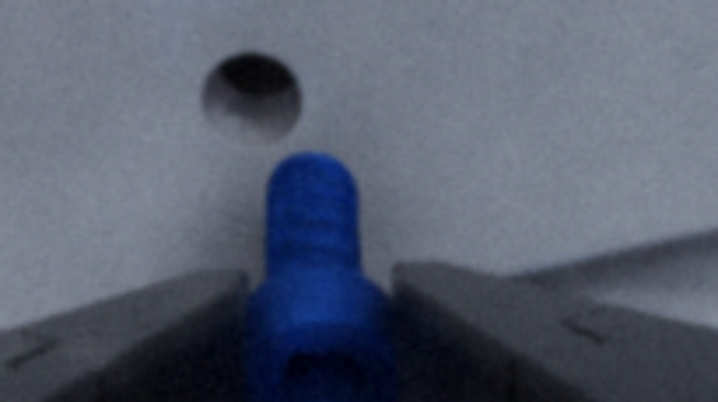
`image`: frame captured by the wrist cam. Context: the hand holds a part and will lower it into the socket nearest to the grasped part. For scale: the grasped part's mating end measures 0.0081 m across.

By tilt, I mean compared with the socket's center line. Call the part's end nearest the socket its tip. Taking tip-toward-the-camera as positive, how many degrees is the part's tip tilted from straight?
9 degrees
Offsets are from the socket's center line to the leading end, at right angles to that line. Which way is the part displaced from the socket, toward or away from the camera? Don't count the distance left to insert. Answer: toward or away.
away
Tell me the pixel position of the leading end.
[312, 189]
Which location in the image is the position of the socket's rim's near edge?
[257, 55]
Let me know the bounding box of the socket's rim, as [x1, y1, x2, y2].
[202, 54, 300, 148]
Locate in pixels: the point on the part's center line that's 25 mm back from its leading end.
[322, 365]
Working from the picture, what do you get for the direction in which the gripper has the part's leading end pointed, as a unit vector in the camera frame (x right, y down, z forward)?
[-0.08, -0.44, 0.89]
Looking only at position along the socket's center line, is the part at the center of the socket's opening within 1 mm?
no
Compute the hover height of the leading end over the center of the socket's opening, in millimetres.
8 mm
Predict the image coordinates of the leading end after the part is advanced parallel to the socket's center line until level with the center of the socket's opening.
[315, 154]
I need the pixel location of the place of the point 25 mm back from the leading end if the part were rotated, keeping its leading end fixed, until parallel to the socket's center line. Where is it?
[300, 316]
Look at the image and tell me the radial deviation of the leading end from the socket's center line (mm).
8 mm
